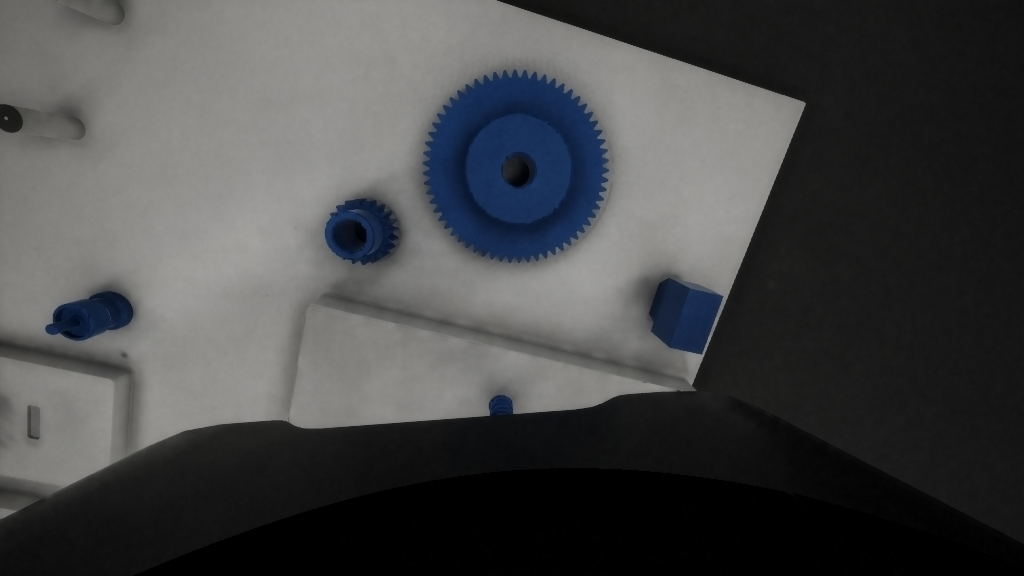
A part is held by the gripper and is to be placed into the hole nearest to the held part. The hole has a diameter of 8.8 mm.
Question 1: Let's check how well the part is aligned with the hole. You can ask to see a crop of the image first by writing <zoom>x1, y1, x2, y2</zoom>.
<zoom>460, 340, 560, 440</zoom>
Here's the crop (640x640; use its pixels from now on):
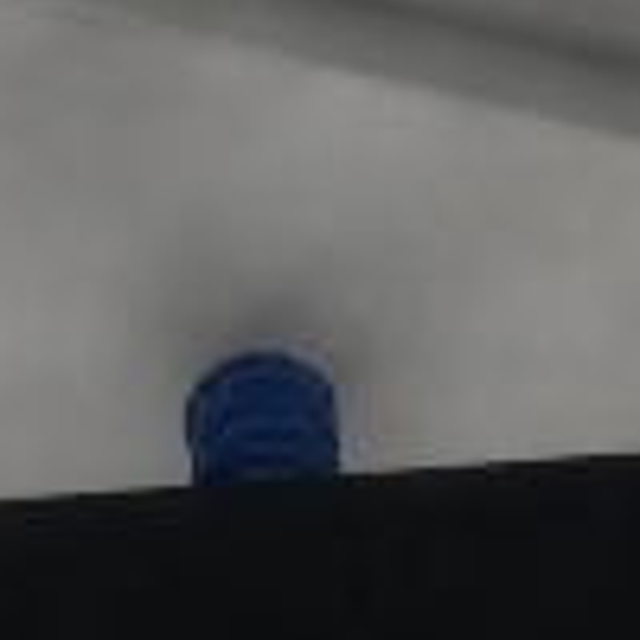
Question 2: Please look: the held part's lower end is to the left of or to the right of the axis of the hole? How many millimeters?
right, 0.2 mm
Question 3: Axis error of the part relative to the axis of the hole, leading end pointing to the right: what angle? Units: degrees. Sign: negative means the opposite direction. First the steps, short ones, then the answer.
Leading end at (264, 411)
10 mm back along its center line: (267, 510)
If it were straight, that would be at (268, 507)
The difference has a component of 1.3 px to the left
At about 18.66 px/mm, that's 1.3 / 18.66 = 0.1 mm
Its back end leans asin(0.1 / 10) = 1° that way, so its leading end points to the right
So: 1
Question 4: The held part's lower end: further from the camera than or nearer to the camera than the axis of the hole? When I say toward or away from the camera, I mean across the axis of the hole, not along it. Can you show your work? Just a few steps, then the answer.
Leading end at (264, 411), hole at (261, 423)
Gap along the axis ≈ 3.1 mm
Pushed straight in, it lands at (262, 383)
Its miss has a component of 40.1 px nearer to the camera
Scale that way ≈ 15.37 px/mm
Offset = 40.1 / 15.37 = 2.6 mm
So: nearer
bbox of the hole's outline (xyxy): [185, 354, 336, 491]
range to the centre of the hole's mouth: 15.8 cm
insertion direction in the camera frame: [-0.05, -0.24, 0.97]
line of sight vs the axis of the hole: 30°
